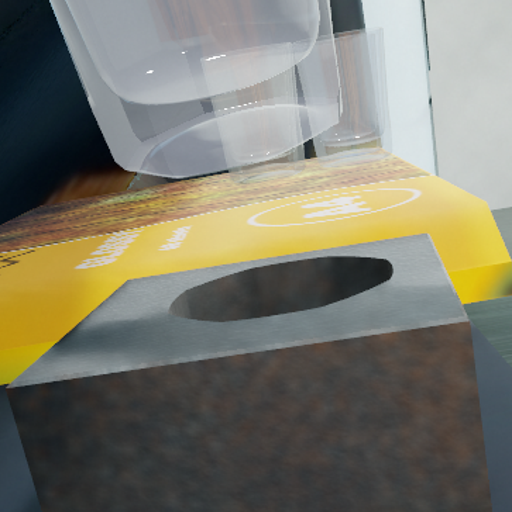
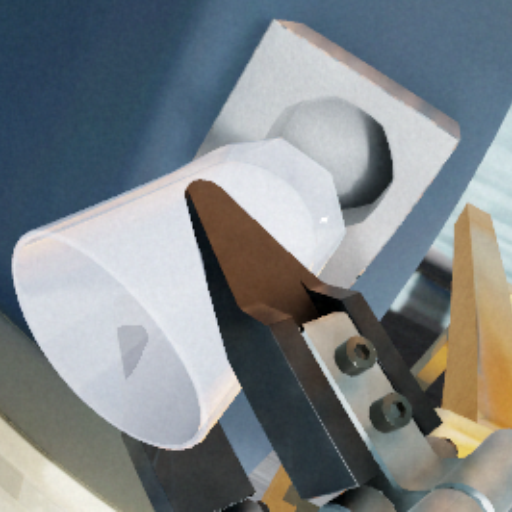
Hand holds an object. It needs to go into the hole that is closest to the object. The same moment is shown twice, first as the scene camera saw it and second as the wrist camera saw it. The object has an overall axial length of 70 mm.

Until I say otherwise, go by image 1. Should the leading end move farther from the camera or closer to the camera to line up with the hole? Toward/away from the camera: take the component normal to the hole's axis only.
farther
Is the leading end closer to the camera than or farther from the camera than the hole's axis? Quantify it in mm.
closer, 7.0 mm
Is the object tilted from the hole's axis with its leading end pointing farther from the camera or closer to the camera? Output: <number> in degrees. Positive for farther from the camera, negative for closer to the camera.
13
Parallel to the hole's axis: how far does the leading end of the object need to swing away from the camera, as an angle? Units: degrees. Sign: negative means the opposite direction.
-13
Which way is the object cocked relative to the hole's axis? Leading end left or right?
right
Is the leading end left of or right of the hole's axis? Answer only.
left
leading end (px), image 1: (235, 137)
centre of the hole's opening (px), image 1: (281, 285)
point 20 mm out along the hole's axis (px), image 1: (263, 185)
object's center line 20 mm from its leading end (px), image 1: (203, 24)
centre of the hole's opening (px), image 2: (325, 164)
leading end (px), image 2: (277, 204)
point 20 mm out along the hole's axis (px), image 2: (308, 179)
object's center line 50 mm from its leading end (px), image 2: (162, 300)
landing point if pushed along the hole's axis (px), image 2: (307, 178)
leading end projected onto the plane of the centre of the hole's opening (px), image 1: (266, 296)
